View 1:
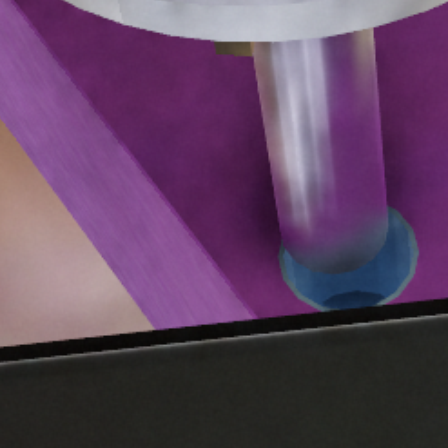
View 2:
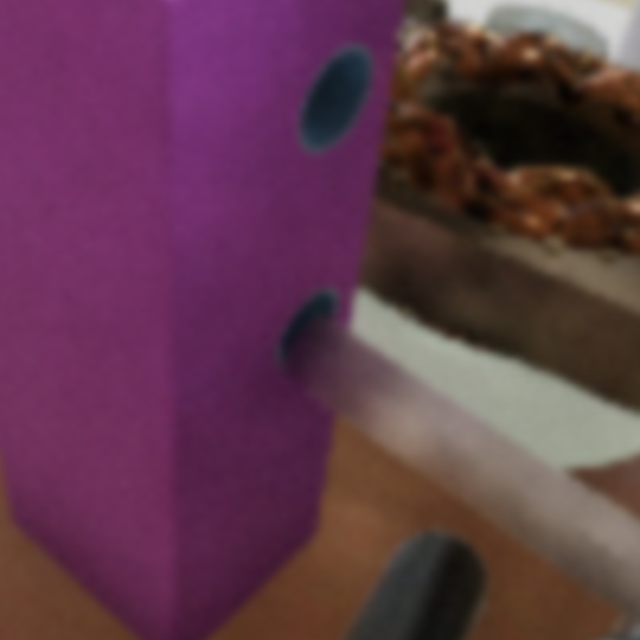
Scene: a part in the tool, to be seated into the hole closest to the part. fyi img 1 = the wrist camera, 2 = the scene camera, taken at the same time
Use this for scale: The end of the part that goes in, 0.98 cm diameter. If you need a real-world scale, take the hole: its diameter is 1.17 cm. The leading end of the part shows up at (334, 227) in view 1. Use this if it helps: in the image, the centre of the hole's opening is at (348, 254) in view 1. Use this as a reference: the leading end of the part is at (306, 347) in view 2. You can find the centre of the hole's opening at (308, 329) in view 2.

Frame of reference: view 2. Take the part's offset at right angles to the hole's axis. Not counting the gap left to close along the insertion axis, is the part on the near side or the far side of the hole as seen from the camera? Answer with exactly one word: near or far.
far
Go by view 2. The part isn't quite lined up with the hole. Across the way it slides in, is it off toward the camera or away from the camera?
away
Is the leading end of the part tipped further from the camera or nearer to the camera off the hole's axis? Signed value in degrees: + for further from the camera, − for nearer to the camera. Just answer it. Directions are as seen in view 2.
0.0
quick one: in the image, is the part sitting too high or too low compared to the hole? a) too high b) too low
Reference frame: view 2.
b
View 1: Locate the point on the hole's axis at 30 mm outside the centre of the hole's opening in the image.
(328, 59)
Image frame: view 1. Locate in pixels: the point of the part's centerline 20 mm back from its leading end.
(319, 103)
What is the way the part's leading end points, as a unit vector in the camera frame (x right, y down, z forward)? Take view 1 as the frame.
[0.12, 0.53, 0.84]
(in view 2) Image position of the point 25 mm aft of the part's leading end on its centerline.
(457, 449)
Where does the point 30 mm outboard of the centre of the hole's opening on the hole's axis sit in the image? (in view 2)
(493, 455)
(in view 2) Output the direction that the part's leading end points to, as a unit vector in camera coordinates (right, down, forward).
[-0.76, -0.51, 0.41]
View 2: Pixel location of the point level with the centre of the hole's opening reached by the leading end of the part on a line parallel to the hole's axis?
(304, 345)
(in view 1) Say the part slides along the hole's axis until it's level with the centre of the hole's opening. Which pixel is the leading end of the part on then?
(334, 230)
